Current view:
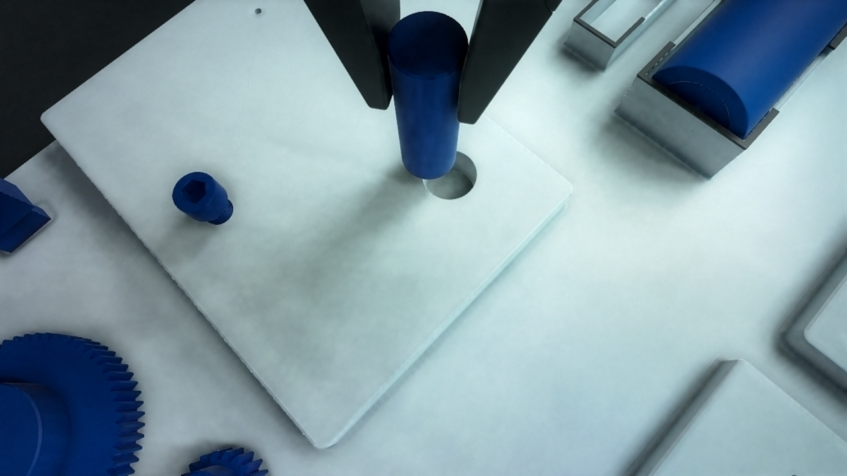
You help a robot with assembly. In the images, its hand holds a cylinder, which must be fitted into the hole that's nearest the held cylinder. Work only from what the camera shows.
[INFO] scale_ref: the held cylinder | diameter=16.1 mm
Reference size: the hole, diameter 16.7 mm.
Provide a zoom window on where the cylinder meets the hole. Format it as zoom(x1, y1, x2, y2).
zoom(310, 0, 570, 260)
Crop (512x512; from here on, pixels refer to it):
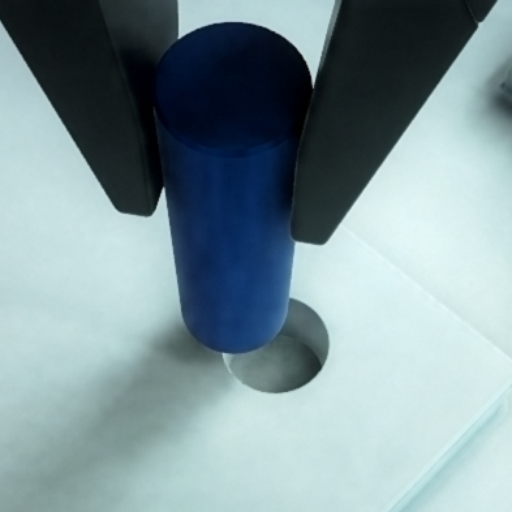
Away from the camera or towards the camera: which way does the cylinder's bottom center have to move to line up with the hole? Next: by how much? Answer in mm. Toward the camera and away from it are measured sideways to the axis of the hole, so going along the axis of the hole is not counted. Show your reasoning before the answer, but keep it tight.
Bottom at [234, 305], hole at [275, 343]
Gap along the axis ≈ 8.0 mm
Pushed straight in, it lands at [236, 330]
Its miss has a component of 15.2 px away from the camera
Scale that way ≈ 5.68 px/mm
Offset = 15.2 / 5.68 = 2.7 mm
So: towards, 2.7 mm
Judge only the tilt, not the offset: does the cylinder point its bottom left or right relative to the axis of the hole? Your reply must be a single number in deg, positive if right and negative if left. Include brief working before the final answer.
Bottom at [234, 305]
30 mm back along its center line: [233, 193]
If it were straight, that would be at [223, 184]
The difference has a component of 9.0 px right
At about 8.34 px/mm, that's 9.0 / 8.34 = 1.1 mm
Its top leans asin(1.1 / 30) = 2° that way, so its bottom points left
So: -2
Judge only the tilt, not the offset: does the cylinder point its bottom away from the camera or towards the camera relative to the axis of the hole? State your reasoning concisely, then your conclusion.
If it were straight, the cylinder would be seen about 29° from end-on
It's seen about 26° from end-on
Its top leans 29 - 26 = 3° towards the camera, so its bottom points away from the camera
So: away
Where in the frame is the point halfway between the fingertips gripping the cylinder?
[243, 200]
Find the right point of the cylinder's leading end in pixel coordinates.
[287, 303]
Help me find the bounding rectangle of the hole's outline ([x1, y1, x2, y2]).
[222, 296, 328, 392]
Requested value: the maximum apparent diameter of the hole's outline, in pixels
106 px
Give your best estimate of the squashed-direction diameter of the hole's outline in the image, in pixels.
96 px
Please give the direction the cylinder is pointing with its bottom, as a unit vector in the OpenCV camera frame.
[0.02, 0.28, 0.96]
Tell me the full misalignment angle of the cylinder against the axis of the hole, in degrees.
3°
